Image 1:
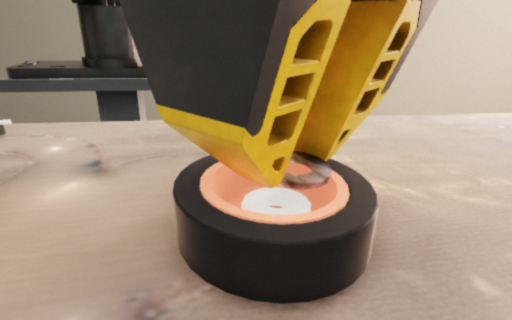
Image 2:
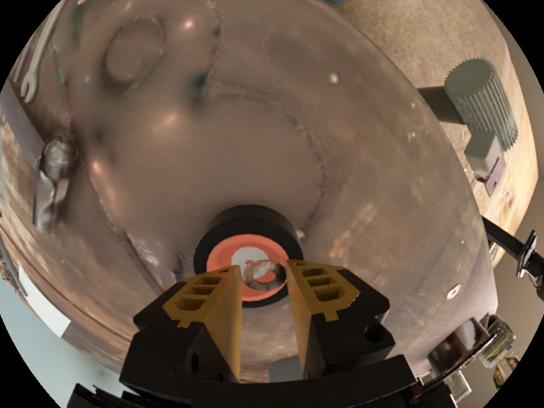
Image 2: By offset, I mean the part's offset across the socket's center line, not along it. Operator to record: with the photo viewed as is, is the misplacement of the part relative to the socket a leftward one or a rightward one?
Rightward
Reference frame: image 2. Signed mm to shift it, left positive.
10 mm
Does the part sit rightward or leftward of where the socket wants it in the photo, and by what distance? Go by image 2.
Rightward, 10 mm
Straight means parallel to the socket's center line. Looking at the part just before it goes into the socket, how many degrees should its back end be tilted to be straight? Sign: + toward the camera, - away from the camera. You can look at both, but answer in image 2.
+4.8°
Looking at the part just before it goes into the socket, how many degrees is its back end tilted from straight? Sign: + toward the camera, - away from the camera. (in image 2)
-4.8°
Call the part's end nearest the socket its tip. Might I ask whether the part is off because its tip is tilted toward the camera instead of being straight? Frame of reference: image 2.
Yes
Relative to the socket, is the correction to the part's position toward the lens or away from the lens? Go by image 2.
Toward the lens
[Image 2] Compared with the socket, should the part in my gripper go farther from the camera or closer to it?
It should go closer to the camera.
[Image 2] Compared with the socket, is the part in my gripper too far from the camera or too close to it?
It's too far from the camera.
